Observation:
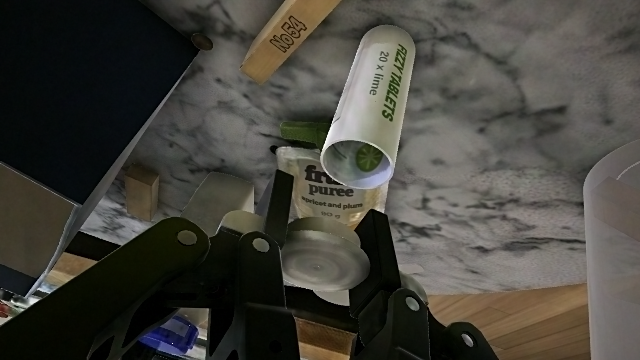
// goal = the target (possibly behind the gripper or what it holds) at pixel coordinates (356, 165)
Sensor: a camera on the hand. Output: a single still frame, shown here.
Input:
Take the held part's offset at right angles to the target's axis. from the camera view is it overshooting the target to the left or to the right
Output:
to the left
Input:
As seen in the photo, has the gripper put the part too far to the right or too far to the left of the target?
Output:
It has put it too far to the left.
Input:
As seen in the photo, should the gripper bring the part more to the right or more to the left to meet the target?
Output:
It should bring it more to the right.
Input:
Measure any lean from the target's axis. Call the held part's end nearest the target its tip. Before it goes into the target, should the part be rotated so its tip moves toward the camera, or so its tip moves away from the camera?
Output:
It should be rotated so its tip moves toward the camera.
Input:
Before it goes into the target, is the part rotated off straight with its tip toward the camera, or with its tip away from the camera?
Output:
It's rotated with its tip away from the camera.
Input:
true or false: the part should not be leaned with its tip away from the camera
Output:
true
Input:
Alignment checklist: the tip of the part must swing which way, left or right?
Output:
right
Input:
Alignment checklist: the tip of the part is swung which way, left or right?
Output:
left
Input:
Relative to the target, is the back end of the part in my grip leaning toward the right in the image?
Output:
Yes
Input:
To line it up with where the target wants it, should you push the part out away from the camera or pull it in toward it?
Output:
Pull in
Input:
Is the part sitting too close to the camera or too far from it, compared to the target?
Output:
Too far
